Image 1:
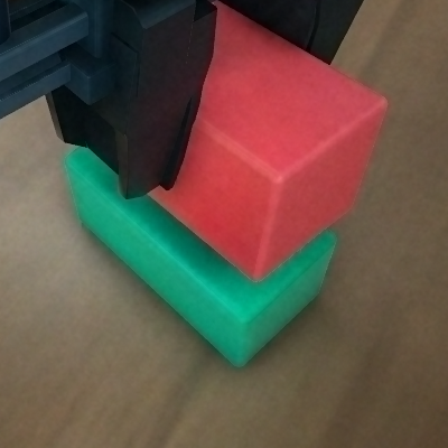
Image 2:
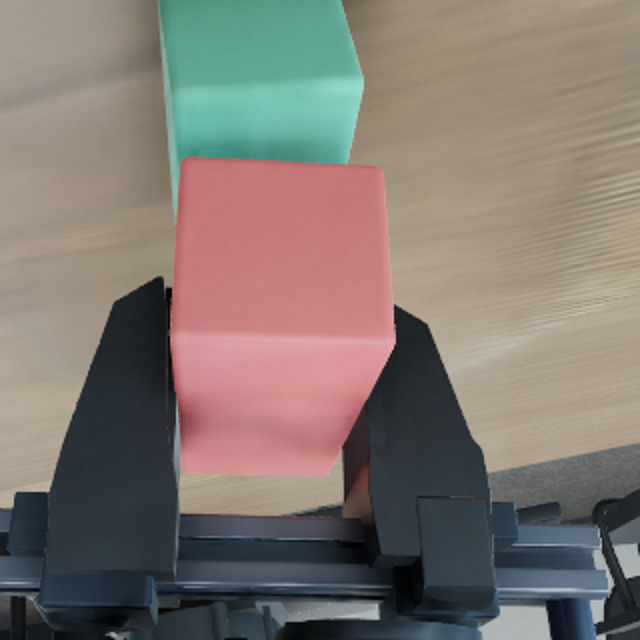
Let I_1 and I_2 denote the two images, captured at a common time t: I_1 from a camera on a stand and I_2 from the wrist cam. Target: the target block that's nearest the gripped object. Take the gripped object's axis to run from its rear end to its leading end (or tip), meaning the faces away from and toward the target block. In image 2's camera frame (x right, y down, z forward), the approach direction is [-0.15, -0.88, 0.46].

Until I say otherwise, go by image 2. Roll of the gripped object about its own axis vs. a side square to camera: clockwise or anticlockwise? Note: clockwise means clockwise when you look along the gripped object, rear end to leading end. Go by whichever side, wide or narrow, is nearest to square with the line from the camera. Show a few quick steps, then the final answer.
Across its leading end, its midline runs from (184, 264) to (349, 271)
Square to the camera, that would run from (185, 267) to (350, 268)
So it's rolled about 4° clockwise
Final answer: Clockwise
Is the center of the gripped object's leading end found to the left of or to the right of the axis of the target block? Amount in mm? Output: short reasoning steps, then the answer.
Leading end at (267, 267), target block at (261, 215)
Gap along the axis ≈ 11.9 mm
Pushed straight on, it lands at (257, 214)
Its miss has a component of 3.7 px to the left
Scale that way ≈ 5.41 px/mm
Offset = 3.7 / 5.41 = 0.7 mm
Final answer: Left, 0.7 mm
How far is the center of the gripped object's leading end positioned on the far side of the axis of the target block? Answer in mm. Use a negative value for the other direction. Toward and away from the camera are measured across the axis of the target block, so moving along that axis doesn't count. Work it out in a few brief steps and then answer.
Image 2: leading end at (267, 267), target block at (261, 215)
Image 1: leading end at (196, 163), target block at (192, 194)
Let g be the gap along the axis, d the offset away from image 2's camera, and s the offset to the right in image 2
s ≈ -0.7 mm
In image 2 it looks 9.1 mm out along the axis: 0.79 g + 0.61 d = 9.1
In image 1 it looks 0.9 mm across the axis (right is positive): -0.81 d - 0.59 s = 0.9
Solving: g = 12.0 mm, d = -0.6 mm
Final answer: -0.6
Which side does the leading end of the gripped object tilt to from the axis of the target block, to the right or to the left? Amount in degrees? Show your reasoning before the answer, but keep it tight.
Leading end at (267, 267)
20 mm back along its center line: (267, 370)
If it were straight, that would be at (286, 366)
The difference has a component of 19.3 px to the left
At about 6.0 px/mm, that's 19.3 / 6.0 = 3.2 mm
Its rear end leans asin(3.2 / 20) = 9° that way, so its leading end points to the right
Final answer: Right, 9°
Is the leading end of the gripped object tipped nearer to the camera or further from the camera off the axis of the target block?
Nearer
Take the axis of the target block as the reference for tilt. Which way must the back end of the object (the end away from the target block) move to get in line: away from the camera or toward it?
Toward it
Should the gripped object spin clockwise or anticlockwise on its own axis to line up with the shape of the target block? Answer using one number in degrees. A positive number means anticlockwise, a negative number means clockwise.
1
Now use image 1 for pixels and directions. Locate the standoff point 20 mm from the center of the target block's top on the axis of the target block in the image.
(192, 141)
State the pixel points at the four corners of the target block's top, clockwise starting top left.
(59, 157), (149, 88), (341, 235), (246, 324)
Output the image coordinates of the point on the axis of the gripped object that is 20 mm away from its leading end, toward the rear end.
(203, 92)
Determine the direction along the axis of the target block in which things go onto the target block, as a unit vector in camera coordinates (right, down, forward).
[0.10, 0.51, 0.85]
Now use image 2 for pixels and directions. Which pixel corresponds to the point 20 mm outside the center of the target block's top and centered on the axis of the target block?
(279, 307)
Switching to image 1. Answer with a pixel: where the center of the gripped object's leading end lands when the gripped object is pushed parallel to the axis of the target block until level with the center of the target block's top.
(196, 193)
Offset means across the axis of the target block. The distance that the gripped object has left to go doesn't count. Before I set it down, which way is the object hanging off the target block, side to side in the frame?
Right
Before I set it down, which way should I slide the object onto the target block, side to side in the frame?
Left
